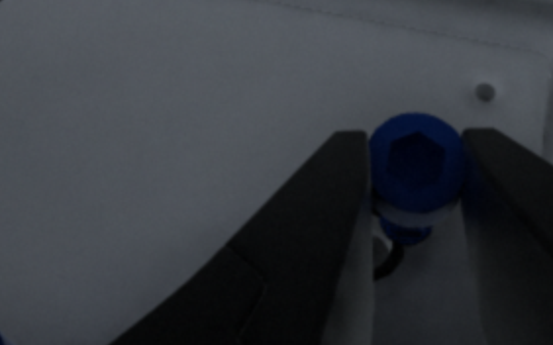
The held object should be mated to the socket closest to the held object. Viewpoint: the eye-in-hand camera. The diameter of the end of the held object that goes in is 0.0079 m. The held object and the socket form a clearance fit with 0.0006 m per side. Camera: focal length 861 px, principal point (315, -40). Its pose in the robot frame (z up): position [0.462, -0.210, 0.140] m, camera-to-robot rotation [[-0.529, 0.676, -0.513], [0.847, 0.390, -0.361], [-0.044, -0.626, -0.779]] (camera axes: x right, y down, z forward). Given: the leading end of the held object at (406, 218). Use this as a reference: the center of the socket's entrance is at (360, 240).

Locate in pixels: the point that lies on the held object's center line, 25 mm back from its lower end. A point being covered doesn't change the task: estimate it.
(415, 167)

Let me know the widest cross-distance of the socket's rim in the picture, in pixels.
63 px

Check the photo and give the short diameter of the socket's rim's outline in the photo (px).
61 px

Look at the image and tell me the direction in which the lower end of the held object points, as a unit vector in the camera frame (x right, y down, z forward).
[0.05, 0.51, 0.86]

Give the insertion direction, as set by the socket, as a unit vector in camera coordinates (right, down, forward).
[0.04, 0.63, 0.78]

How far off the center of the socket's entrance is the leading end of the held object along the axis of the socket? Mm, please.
2.5 mm

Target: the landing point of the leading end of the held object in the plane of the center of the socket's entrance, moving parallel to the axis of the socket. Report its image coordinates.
(405, 225)

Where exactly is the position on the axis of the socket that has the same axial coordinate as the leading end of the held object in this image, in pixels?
(360, 233)

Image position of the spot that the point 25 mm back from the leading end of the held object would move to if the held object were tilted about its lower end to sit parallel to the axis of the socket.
(414, 139)

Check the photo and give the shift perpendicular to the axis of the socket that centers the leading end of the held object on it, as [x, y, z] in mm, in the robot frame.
[5.4, -4.6, 0.0]

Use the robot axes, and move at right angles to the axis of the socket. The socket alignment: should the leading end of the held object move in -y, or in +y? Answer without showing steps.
-y

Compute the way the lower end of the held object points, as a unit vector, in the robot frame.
[-0.12, -0.07, -0.99]

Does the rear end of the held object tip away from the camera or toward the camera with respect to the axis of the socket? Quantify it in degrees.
Toward, 8.1°

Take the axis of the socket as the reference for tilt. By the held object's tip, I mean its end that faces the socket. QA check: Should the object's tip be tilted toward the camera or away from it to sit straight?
The tip should be tilted 8.1° toward the camera.

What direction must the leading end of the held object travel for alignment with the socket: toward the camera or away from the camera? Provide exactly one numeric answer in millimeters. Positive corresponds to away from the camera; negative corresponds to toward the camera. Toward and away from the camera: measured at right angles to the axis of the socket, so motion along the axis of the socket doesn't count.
-2.7
